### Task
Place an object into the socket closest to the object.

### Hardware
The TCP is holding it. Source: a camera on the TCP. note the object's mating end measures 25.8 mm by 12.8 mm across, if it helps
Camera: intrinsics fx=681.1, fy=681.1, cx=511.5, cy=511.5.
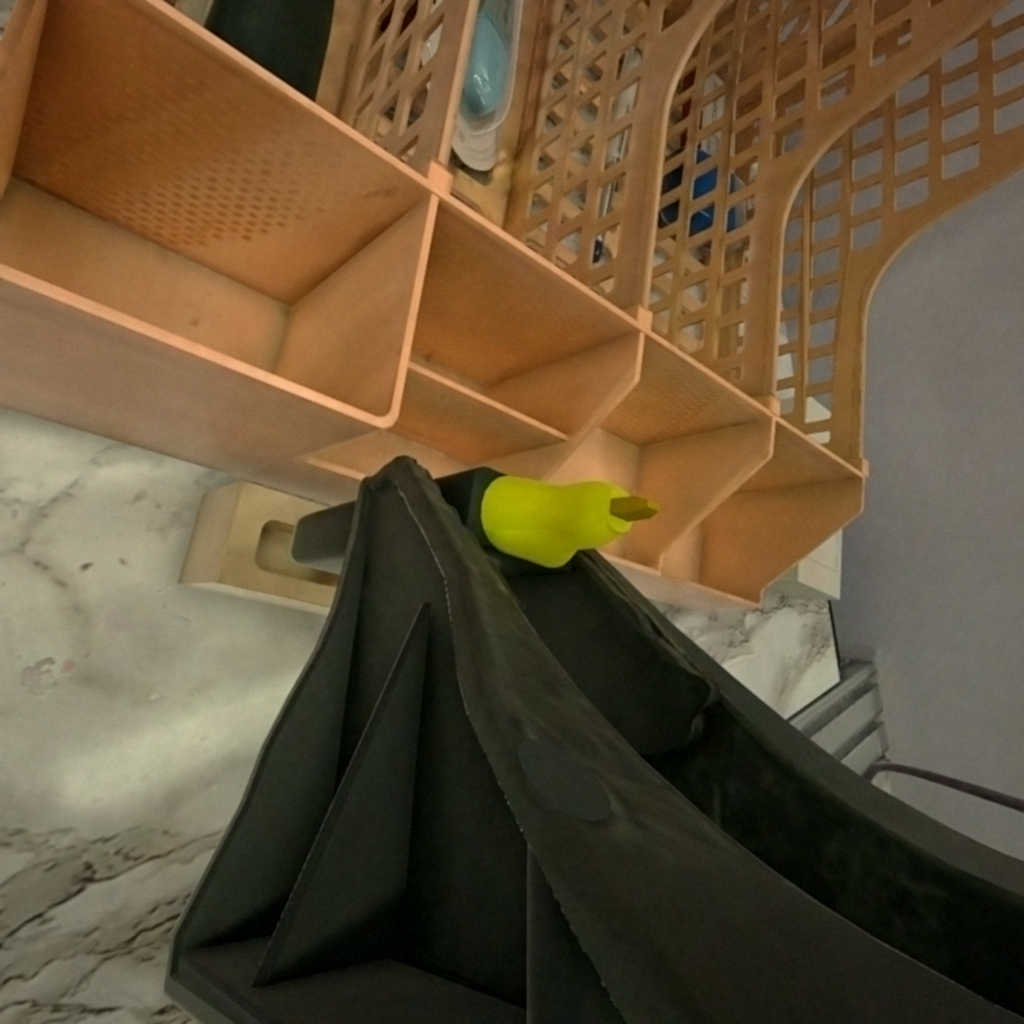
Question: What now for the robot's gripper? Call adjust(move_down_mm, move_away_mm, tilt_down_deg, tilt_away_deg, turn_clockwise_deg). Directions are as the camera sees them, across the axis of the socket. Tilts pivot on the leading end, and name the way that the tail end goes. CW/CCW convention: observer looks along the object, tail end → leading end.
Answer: adjust(0.3, 2.8, 1, 0, 0)
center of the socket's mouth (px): (305, 554)
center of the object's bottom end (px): (335, 549)
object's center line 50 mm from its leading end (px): (450, 533)
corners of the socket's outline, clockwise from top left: (264, 516), (353, 542), (342, 589), (251, 567)
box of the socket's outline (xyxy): [251, 516, 353, 589]
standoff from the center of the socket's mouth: 24.4 mm
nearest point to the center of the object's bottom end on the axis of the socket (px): (345, 550)
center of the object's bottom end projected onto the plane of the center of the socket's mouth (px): (295, 554)
